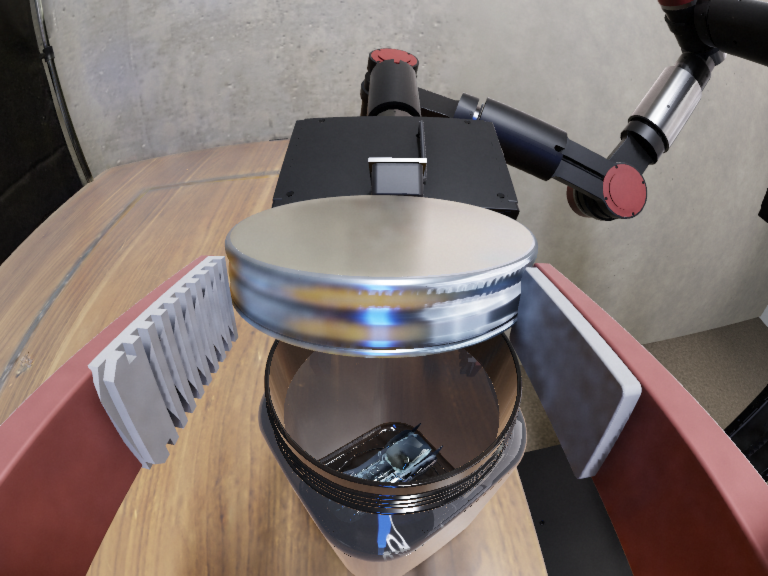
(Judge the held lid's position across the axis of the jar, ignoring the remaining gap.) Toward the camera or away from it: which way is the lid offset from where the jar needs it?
Away
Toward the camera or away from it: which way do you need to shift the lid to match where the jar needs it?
Toward
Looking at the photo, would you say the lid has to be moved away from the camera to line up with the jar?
No
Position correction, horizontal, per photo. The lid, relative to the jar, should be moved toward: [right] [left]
Right
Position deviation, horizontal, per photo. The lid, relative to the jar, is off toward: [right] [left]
Left
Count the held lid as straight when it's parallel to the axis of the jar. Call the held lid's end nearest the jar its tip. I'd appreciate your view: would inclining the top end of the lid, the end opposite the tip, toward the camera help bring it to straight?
Yes
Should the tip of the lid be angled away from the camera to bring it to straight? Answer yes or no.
yes
